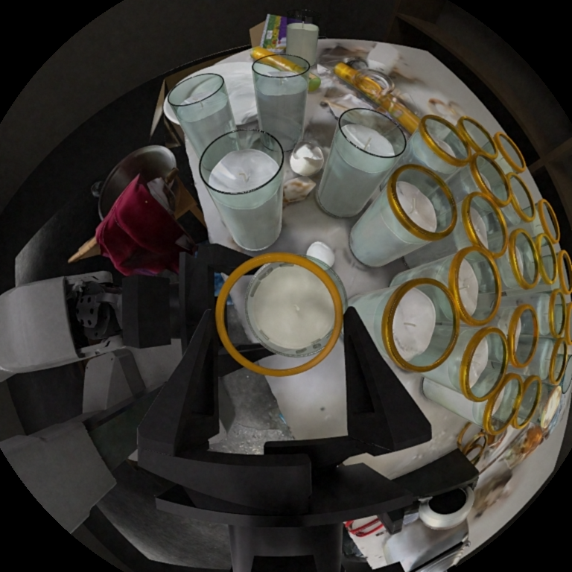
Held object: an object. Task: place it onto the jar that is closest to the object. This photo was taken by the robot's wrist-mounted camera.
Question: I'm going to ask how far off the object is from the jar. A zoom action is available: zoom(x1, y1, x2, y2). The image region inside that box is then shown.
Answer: zoom(120, 160, 390, 430)
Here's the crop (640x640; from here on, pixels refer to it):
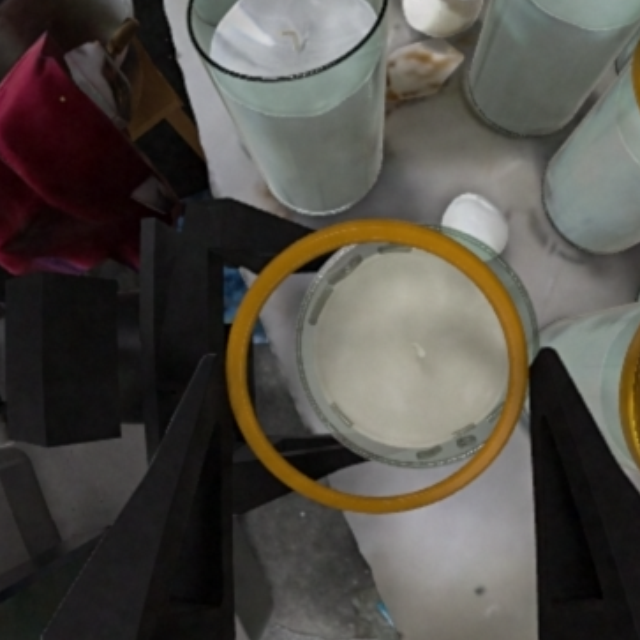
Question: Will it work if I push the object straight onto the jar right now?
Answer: No. Swing the object's rear end 13 degrees up in the image, pivoting on its leading end. Move the object 11.2 mm right and 6.5 mm up in the image. Then slide it straight on.
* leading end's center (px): (377, 369)
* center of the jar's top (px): (419, 345)
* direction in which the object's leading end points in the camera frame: [-0.03, -0.12, 0.99]
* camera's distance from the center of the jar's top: 14.9 cm
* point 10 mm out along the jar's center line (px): (421, 344)
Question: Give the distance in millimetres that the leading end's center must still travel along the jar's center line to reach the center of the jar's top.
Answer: Hard to tell when looking along the axis: roughly 0 to 16 mm. A side view would settle it.
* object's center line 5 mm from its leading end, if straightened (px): (377, 370)
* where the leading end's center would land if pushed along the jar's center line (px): (378, 368)
